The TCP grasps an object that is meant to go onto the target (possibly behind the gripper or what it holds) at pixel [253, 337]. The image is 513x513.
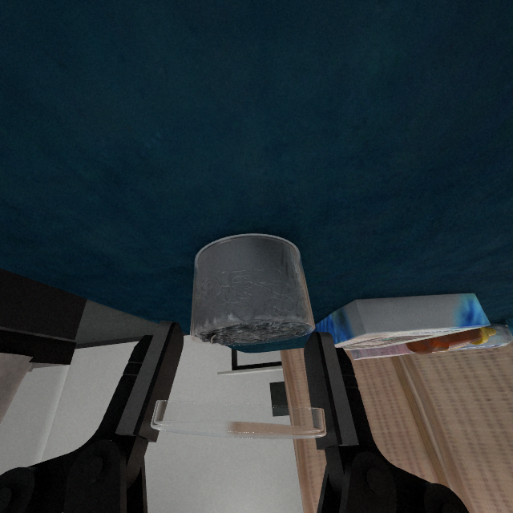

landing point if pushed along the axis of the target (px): (238, 334)
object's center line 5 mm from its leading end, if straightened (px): (241, 421)
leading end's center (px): (241, 405)
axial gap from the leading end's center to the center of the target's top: 25.3 mm
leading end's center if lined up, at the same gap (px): (258, 400)
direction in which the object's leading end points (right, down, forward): [0.04, -0.82, 0.57]
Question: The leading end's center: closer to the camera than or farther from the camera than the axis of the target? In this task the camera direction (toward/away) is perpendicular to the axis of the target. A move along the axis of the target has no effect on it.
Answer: closer
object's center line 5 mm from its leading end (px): (239, 421)
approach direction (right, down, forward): [-0.08, -0.87, 0.49]
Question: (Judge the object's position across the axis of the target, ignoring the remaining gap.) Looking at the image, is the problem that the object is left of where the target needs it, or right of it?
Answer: It's left of it.
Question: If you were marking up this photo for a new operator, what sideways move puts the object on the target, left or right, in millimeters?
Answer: Right, 6.9 mm
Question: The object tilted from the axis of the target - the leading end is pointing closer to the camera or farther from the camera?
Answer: farther
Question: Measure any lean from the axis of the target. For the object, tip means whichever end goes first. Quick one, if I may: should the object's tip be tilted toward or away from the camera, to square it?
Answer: Toward
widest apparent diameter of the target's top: 127 px
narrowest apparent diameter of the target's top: 22 px
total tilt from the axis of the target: 9°
